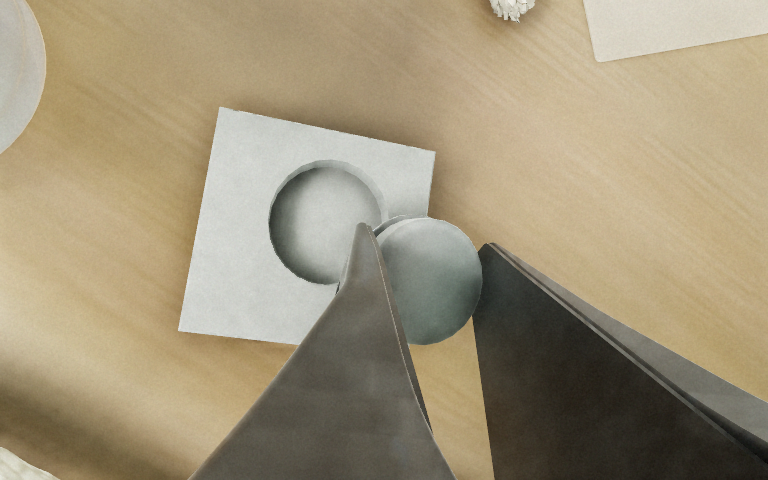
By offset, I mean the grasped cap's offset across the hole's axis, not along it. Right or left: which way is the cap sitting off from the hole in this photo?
right
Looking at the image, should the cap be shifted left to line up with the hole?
Yes
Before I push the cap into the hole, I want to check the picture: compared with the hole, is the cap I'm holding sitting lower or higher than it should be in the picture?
lower
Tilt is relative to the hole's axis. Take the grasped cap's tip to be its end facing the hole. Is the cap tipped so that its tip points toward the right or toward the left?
Its tip points toward the left.
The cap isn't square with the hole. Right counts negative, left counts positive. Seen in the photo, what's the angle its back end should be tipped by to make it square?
4°
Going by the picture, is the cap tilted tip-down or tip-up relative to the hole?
tip-up
